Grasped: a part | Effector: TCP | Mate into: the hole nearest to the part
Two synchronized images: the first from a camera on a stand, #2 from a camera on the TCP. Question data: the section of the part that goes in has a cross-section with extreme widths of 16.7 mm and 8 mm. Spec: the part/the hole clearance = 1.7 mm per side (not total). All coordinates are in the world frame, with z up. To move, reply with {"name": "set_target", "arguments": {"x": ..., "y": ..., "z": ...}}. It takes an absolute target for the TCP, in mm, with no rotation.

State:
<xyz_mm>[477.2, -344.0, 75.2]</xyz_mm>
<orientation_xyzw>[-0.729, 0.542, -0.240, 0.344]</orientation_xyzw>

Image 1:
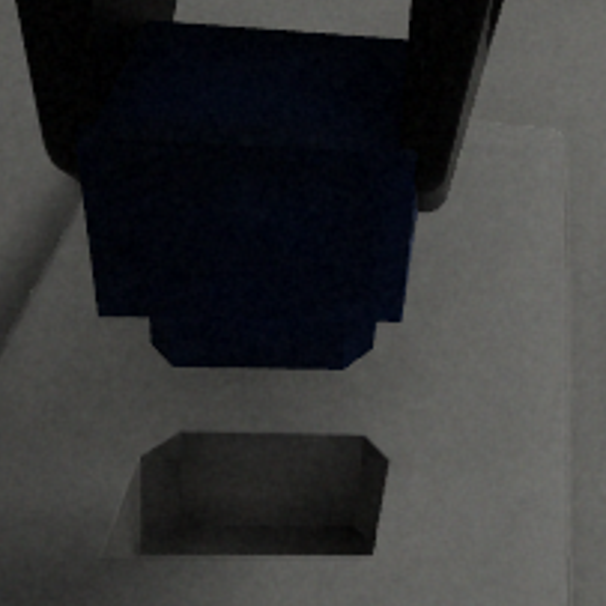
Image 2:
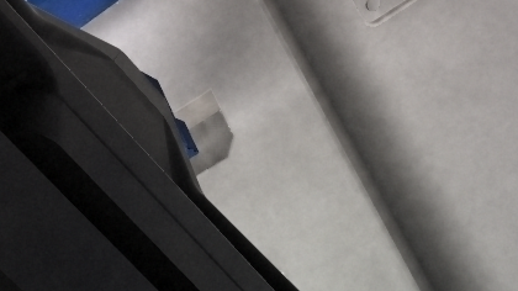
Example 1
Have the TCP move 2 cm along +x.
{"name": "set_target", "arguments": {"x": 497.2, "y": -344.0, "z": 75.2}}
